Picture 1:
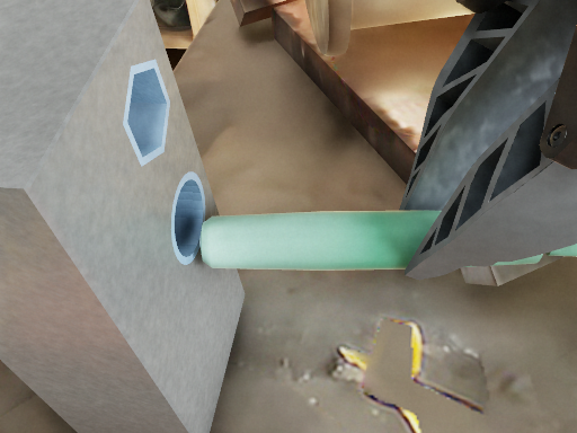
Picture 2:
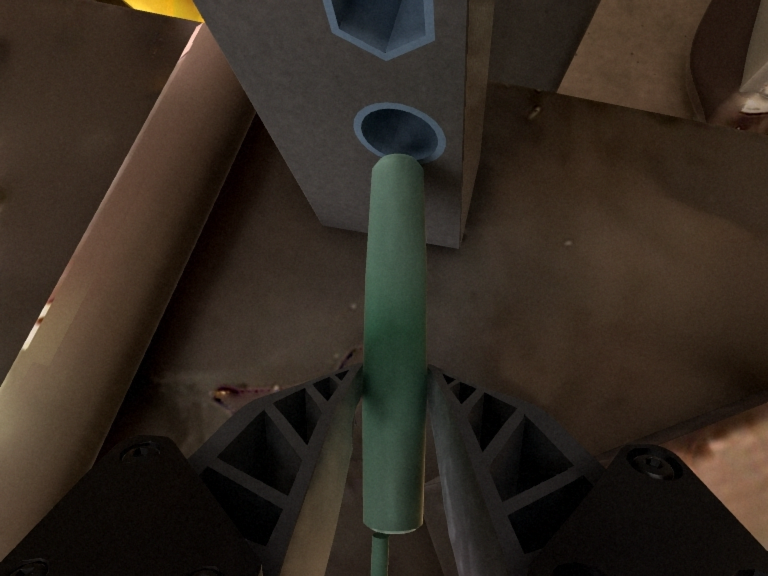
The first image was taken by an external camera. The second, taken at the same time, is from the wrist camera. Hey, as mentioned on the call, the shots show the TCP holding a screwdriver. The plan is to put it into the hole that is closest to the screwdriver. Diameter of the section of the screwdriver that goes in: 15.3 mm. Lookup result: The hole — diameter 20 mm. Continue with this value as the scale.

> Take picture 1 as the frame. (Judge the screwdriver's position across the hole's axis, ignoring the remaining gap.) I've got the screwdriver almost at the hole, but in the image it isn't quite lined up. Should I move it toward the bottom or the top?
top
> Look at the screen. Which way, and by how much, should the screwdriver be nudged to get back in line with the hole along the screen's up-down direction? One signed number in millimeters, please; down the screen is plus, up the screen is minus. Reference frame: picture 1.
-6.1 mm
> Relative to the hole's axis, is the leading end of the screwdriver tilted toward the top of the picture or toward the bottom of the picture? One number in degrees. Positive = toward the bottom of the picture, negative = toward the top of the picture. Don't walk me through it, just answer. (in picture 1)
4
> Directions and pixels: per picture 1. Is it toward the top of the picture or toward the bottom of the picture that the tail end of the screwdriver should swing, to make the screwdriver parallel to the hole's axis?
Down
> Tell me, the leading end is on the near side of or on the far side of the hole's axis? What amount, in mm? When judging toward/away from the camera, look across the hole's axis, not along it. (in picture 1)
Far side, 6.4 mm
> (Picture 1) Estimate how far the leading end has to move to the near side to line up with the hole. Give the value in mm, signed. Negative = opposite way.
6.4
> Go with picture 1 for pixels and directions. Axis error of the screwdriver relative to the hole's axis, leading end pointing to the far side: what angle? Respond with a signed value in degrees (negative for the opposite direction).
-14
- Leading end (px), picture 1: (199, 242)
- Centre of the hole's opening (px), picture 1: (189, 218)
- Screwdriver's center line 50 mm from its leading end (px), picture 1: (383, 241)
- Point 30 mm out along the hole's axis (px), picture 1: (303, 225)
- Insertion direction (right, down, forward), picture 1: [-0.98, -0.06, 0.20]
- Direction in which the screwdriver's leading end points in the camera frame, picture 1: [-1.00, 0.00, -0.04]
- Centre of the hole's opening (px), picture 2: (399, 136)
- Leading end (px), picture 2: (397, 159)
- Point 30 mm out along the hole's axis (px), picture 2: (369, 241)
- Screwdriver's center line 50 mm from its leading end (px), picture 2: (394, 343)
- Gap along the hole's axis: 0.9 mm
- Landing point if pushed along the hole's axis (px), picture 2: (398, 156)
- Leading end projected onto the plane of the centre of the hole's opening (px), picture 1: (196, 241)
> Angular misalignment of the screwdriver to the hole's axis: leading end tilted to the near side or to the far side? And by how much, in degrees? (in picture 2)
Near side, 5°
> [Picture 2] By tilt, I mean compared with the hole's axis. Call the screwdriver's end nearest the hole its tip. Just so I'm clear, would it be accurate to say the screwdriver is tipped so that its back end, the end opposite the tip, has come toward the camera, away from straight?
No
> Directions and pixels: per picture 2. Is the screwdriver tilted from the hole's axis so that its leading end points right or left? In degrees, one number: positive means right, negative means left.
-14
